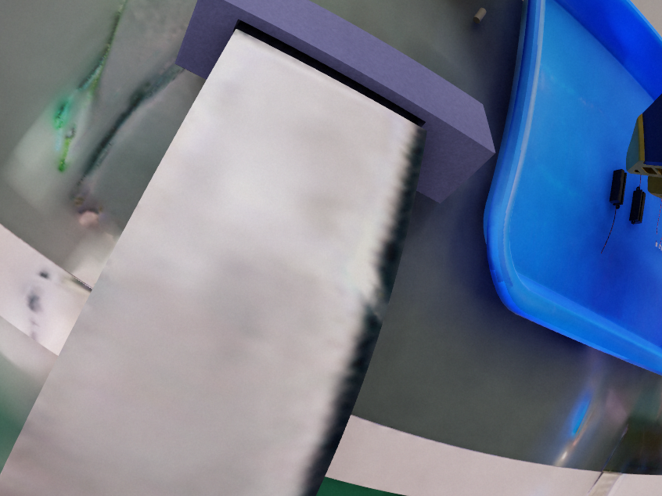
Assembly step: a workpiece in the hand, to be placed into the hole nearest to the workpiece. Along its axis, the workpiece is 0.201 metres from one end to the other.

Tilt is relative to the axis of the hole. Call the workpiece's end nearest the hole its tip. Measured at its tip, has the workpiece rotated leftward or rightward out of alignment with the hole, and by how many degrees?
Rightward, 5°
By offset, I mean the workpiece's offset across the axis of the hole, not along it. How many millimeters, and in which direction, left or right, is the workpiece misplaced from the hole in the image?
1 mm, right
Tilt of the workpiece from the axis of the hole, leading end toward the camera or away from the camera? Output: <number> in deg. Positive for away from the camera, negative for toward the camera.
-18
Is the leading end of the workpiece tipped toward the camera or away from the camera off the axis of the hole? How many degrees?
Toward, 18°
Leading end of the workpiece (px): (334, 84)
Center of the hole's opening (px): (333, 76)
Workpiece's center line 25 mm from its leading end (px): (314, 141)
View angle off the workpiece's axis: 51°
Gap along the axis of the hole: 4 mm
